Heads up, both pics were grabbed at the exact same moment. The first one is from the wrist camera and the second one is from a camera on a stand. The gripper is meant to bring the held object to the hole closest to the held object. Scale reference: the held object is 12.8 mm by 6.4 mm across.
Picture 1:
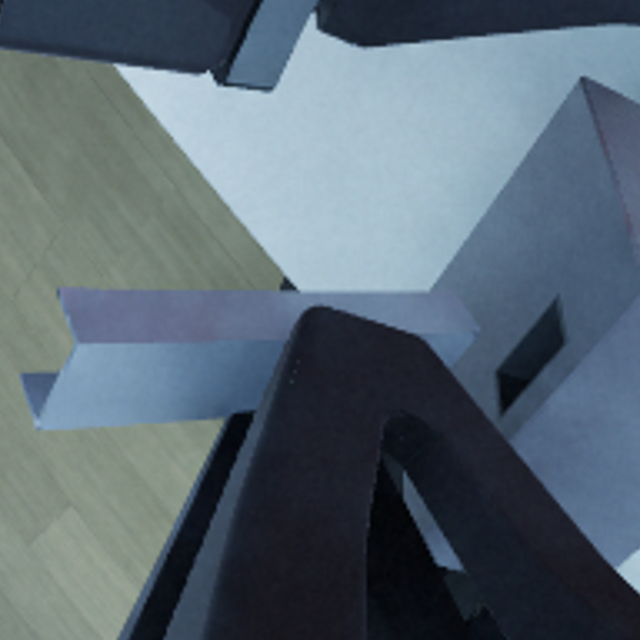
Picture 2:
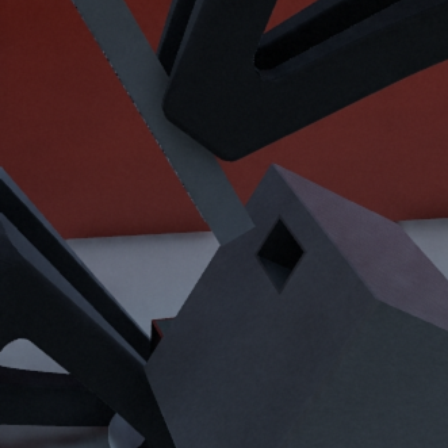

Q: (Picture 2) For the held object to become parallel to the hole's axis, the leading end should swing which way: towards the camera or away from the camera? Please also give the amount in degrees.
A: 4 deg towards
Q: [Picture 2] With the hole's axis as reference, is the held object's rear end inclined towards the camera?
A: yes
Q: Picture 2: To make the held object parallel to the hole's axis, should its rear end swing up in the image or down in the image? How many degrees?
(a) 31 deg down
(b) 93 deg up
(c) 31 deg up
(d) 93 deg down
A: a
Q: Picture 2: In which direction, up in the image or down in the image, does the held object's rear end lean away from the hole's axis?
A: up
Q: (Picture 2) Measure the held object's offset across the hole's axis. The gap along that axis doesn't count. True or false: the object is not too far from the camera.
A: True
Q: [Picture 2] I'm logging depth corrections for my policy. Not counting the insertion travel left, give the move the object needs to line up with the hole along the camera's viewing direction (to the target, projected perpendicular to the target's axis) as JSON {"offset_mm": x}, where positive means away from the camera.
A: {"offset_mm": 2}
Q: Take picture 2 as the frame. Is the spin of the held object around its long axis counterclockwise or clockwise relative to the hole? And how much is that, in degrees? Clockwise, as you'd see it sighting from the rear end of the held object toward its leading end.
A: 2 deg counterclockwise
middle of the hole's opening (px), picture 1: (528, 357)
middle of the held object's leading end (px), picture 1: (439, 345)
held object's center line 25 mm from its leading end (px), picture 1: (275, 354)
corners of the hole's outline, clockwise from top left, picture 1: (555, 299), (564, 343), (501, 414), (497, 370)
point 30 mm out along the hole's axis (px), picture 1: (312, 276)
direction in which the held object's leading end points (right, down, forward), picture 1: [0.73, 0.08, 0.68]
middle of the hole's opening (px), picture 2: (279, 253)
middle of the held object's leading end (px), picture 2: (229, 223)
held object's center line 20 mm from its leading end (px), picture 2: (171, 126)
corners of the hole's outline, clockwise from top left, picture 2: (279, 218), (304, 252), (279, 290), (256, 254)
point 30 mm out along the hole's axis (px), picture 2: (128, 185)
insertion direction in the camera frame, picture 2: [0.72, 0.40, 0.57]
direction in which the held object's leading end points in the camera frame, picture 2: [0.36, 0.80, 0.47]
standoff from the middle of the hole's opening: 12 mm
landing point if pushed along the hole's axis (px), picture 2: (287, 249)
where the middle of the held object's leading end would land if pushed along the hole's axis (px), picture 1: (522, 376)
